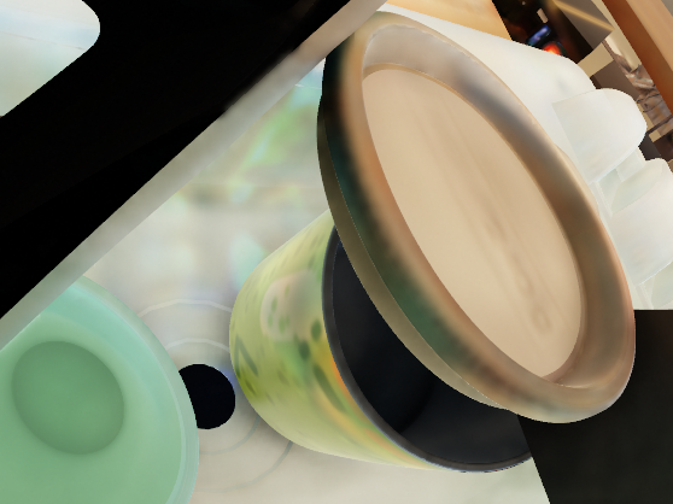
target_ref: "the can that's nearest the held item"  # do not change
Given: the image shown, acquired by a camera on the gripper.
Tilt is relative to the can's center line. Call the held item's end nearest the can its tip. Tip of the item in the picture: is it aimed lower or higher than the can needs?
lower
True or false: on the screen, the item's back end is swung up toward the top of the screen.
True
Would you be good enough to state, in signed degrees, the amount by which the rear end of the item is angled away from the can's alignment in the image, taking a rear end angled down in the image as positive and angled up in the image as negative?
-4°
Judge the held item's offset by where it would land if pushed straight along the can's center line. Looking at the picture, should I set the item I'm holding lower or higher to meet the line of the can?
lower
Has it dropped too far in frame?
No
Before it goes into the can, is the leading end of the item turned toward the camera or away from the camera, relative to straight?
toward
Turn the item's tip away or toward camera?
away
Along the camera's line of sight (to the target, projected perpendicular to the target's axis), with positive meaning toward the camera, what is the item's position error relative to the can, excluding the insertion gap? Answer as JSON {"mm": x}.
{"mm": 8.7}
